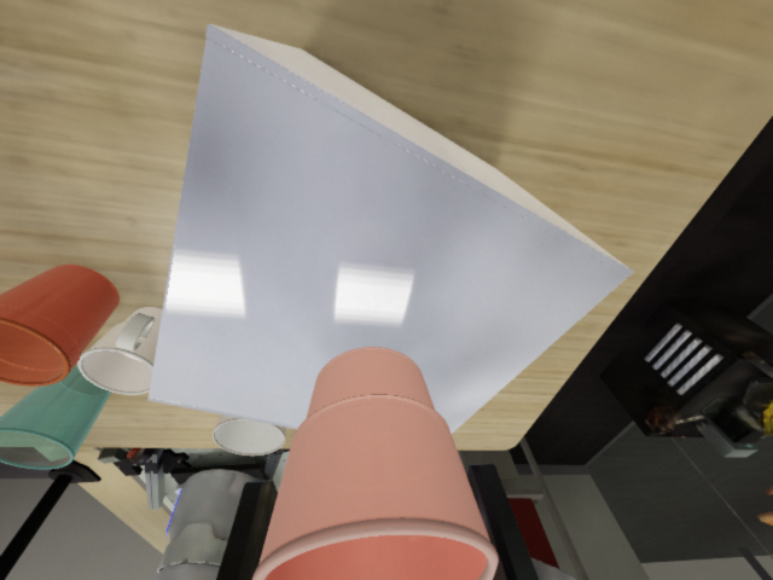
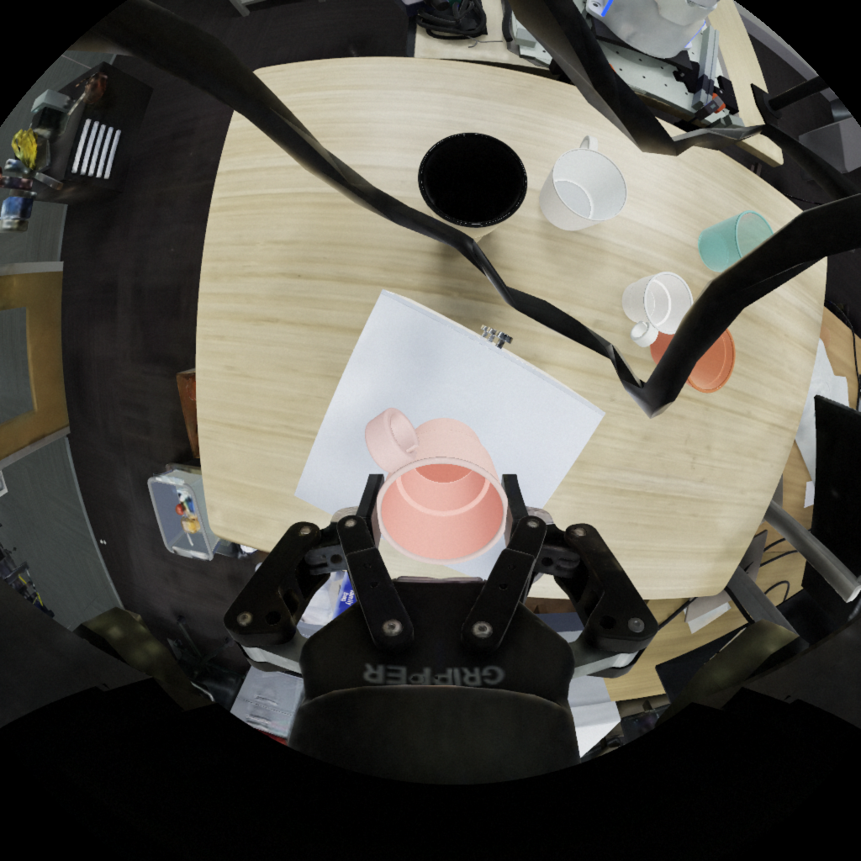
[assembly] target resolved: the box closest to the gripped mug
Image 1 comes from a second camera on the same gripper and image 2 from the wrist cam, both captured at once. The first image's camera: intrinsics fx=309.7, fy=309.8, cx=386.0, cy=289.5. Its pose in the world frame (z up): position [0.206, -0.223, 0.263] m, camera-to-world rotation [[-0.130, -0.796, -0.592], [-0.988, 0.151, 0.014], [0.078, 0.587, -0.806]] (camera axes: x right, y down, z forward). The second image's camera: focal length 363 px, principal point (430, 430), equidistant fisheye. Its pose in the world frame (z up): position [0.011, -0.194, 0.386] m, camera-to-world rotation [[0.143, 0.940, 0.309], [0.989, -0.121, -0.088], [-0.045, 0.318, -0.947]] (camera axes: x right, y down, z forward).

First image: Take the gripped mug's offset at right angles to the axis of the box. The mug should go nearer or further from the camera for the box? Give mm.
Nearer, 11 mm.
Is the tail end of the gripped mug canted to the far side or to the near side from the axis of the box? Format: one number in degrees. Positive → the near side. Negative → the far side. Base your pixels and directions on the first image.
5
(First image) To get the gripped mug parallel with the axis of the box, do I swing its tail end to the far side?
yes
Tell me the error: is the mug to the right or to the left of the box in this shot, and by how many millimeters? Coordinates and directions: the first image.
To the left, 1 millimeter
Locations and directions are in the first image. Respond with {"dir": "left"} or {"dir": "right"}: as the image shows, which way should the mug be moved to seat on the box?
{"dir": "right"}
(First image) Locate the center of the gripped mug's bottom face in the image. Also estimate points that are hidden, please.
(370, 386)
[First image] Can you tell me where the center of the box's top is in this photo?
(370, 341)
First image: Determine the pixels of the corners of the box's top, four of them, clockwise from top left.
(206, 20), (635, 271), (428, 455), (146, 400)
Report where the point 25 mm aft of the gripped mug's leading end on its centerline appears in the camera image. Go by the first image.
(372, 438)
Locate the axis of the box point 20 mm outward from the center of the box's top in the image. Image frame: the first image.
(372, 377)
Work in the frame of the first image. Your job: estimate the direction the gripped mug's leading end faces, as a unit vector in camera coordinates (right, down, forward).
[-0.08, -0.51, 0.86]
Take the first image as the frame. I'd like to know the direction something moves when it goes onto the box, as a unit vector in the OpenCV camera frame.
[-0.08, -0.59, 0.81]
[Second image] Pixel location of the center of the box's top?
(442, 458)
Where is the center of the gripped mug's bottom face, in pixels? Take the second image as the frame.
(443, 452)
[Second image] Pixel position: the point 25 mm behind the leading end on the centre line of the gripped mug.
(443, 472)
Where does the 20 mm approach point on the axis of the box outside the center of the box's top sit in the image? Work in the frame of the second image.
(442, 470)
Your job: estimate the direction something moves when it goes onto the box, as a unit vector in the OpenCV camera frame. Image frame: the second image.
[0.05, -0.32, 0.95]
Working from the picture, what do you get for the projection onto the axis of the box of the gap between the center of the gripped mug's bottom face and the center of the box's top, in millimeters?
16
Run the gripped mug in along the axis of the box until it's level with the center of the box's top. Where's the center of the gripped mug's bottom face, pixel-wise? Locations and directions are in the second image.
(444, 443)
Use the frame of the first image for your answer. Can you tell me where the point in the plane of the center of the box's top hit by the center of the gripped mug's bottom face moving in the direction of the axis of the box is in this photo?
(368, 358)
